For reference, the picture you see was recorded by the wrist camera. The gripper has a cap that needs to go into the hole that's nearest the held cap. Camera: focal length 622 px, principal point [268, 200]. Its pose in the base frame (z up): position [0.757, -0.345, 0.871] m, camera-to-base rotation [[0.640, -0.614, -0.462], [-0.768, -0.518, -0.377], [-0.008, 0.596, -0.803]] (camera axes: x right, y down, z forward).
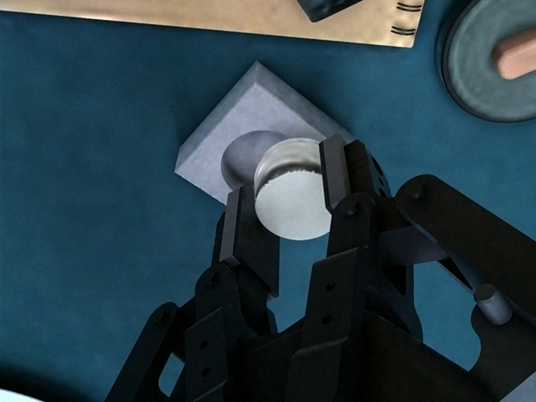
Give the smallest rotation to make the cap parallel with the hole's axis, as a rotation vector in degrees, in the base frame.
[0, 1, 0]

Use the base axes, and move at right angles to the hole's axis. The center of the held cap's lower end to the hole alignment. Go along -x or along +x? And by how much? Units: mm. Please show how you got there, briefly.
Move right ≈ -13.1 mm, along [0.66, -0.75, 0.00]
Move to the far side ≈ 10.9 mm, along [-0.75, -0.66, 0.00]
x: -13.1 × 0.66 + 10.9 × -0.75 = -16.8 mm
So: 16.8 mm -x

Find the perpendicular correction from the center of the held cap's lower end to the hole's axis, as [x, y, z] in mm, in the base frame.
[-16.8, 2.6, 0.0]

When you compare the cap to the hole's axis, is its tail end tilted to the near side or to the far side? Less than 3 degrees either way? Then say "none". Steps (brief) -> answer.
Leading end at [299, 173]
10 mm back along its center line: [299, 190]
If it were straight, that would be at [300, 190]
The difference has a component of 0.2 px to the far side
At about 2.41 px/mm, that's 0.2 / 2.41 = 0.1 mm
Its tail end leans asin(0.1 / 10) = 1° that way, so its leading end points to the near side
So: none

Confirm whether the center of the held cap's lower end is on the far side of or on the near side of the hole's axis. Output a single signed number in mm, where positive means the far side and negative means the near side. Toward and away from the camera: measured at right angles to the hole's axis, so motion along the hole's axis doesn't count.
-10.9
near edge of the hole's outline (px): [262, 130]
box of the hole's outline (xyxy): [220, 130, 306, 201]
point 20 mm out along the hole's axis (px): [262, 198]
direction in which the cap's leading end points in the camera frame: [0.02, -0.60, 0.80]

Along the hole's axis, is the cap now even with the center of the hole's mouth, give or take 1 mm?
no
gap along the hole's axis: 21.0 mm
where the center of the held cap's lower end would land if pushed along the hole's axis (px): [297, 142]
